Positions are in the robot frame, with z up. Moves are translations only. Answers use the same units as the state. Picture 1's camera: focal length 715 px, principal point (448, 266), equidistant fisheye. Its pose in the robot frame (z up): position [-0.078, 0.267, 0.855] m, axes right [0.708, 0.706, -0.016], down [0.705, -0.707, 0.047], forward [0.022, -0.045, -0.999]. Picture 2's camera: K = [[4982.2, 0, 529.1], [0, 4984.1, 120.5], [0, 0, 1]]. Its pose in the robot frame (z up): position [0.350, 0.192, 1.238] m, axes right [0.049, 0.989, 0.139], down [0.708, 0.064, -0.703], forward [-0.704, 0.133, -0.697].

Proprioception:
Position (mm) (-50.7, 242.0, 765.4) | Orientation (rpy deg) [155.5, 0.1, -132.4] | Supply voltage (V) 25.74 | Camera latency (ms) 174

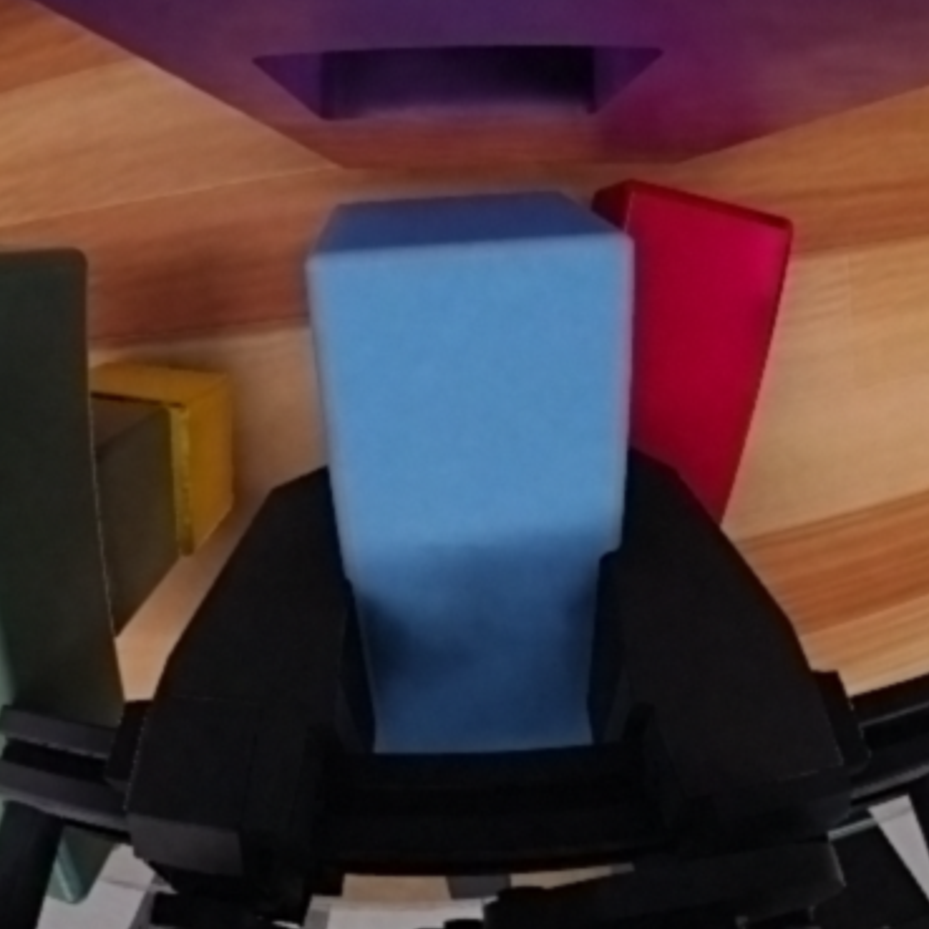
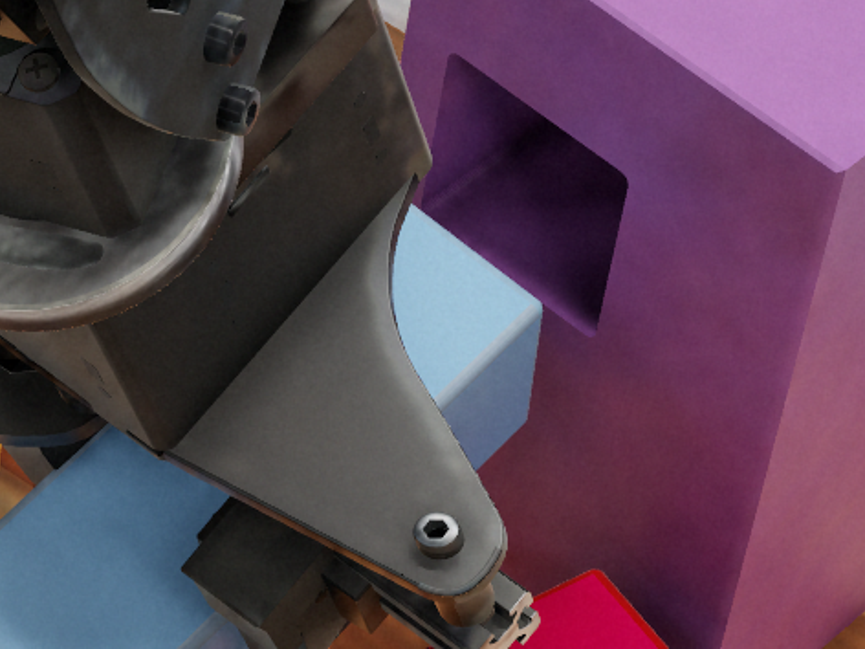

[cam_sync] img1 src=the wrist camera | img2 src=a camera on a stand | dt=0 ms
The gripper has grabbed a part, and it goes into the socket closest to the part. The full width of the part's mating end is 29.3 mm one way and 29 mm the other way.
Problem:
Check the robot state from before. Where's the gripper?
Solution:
(-50.7, 242.0, 765.4)
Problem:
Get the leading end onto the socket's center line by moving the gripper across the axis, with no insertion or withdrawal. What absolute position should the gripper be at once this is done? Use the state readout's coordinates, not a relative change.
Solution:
(-50.5, 242.2, 776.2)
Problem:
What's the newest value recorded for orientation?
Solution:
[155.5, 0.1, -132.4]
